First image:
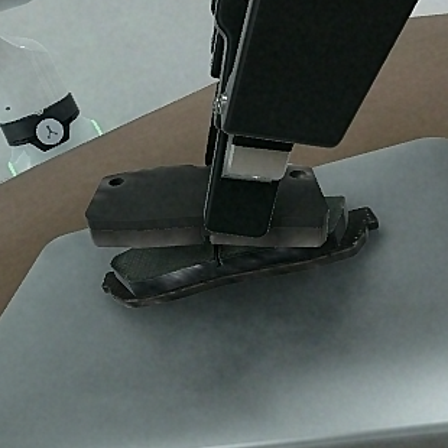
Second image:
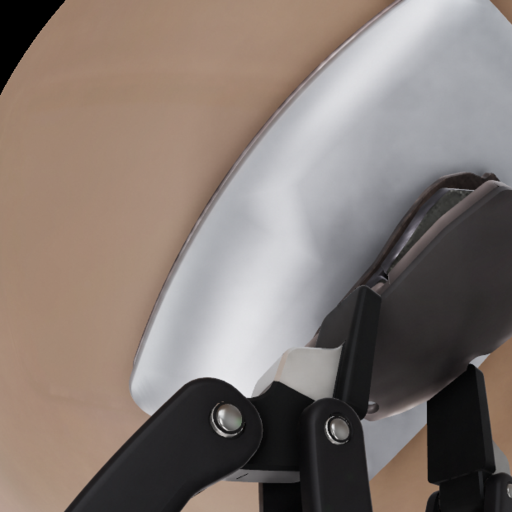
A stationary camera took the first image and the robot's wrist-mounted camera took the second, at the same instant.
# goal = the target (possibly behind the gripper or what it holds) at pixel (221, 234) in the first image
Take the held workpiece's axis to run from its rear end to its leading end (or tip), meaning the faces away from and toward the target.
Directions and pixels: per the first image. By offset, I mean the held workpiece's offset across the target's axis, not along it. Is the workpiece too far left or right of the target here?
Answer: left
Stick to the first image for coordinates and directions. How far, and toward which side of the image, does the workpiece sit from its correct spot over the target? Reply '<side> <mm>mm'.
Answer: left 5mm
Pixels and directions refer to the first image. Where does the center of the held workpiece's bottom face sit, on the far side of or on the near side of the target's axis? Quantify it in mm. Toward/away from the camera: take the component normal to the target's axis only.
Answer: 8 mm to the near side
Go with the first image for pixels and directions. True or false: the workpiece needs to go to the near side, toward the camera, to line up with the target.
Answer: False
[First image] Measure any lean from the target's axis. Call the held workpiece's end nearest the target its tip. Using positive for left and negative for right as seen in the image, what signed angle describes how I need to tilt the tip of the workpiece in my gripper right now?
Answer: -13°
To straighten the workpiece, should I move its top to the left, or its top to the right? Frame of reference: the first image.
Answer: Top to the left
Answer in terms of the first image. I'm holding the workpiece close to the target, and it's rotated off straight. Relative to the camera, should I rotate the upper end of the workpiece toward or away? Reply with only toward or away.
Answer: away
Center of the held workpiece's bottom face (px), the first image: [203, 226]
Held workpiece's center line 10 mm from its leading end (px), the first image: [201, 205]
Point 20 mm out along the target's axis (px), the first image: [206, 194]
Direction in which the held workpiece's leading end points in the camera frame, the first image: [0.13, 0.88, 0.45]
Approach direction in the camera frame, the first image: [0.35, 0.86, 0.36]
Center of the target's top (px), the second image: [412, 304]
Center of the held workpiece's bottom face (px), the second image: [411, 294]
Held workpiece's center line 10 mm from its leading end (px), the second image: [415, 311]
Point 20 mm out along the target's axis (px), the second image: [432, 329]
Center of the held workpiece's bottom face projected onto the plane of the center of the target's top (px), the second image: [400, 282]
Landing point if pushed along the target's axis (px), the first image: [212, 249]
